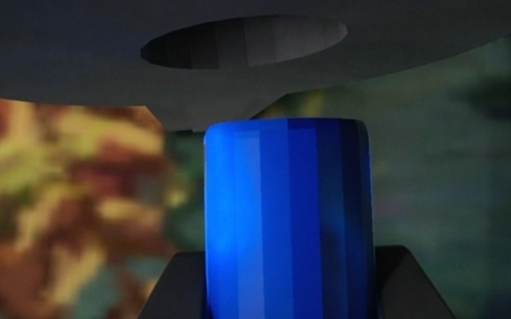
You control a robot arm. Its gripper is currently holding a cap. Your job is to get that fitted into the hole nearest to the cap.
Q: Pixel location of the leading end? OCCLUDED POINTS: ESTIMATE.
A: [286, 125]
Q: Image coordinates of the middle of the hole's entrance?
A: [244, 45]
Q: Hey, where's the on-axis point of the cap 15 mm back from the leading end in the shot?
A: [290, 269]
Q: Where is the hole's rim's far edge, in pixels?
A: [248, 66]
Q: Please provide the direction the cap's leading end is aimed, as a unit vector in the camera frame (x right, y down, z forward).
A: [-0.03, -0.99, 0.13]
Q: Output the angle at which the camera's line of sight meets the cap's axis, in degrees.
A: 85.1 degrees
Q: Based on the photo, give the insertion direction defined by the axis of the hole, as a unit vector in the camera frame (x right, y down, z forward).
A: [-0.12, -0.98, 0.18]
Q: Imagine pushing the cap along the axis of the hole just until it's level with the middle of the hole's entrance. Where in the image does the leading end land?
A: [276, 45]
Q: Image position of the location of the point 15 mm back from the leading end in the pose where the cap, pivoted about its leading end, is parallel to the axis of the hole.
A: [303, 268]
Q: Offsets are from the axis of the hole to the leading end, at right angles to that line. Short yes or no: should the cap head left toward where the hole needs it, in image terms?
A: Yes
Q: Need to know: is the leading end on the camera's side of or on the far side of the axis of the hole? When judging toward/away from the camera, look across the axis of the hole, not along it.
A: Far side
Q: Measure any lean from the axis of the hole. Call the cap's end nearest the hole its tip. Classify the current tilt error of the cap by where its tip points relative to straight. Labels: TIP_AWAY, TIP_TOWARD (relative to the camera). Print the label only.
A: TIP_TOWARD
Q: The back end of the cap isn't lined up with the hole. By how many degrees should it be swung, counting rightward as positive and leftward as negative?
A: +5.0°
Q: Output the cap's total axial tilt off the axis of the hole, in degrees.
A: 5.9 degrees
